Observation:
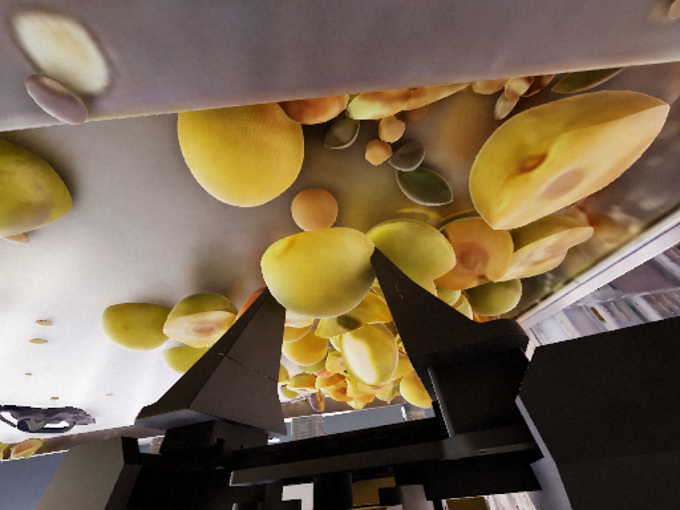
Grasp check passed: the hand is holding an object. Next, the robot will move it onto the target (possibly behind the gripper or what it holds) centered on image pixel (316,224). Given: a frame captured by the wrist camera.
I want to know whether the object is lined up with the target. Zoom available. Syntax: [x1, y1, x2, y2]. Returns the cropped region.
[220, 170, 400, 350]
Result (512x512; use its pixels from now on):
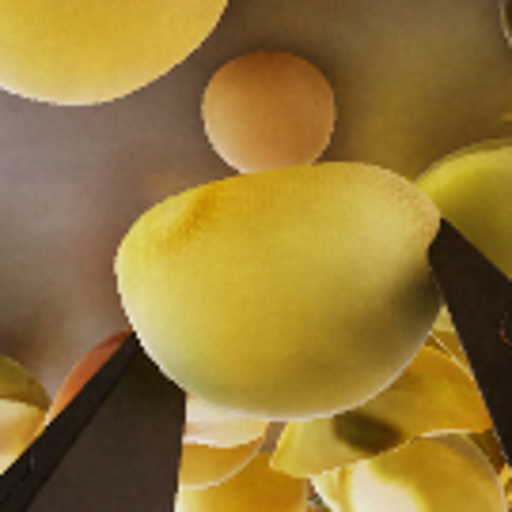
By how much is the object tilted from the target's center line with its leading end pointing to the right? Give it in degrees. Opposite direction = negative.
-1
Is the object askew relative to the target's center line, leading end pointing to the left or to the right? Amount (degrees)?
Left, 1°
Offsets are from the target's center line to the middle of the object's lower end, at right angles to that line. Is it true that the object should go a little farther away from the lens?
No
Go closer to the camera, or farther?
Closer.
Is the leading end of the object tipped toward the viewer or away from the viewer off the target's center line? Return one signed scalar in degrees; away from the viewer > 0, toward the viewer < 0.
0
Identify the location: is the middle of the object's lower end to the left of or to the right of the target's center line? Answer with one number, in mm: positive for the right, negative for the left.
0.1
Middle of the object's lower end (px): [284, 262]
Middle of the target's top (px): [274, 153]
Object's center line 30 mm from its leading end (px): [299, 400]
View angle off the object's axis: 54°
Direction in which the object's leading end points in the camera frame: [-0.14, -0.79, 0.60]
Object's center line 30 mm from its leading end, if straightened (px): [297, 401]
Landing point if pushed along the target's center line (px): [275, 164]
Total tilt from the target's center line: 1°
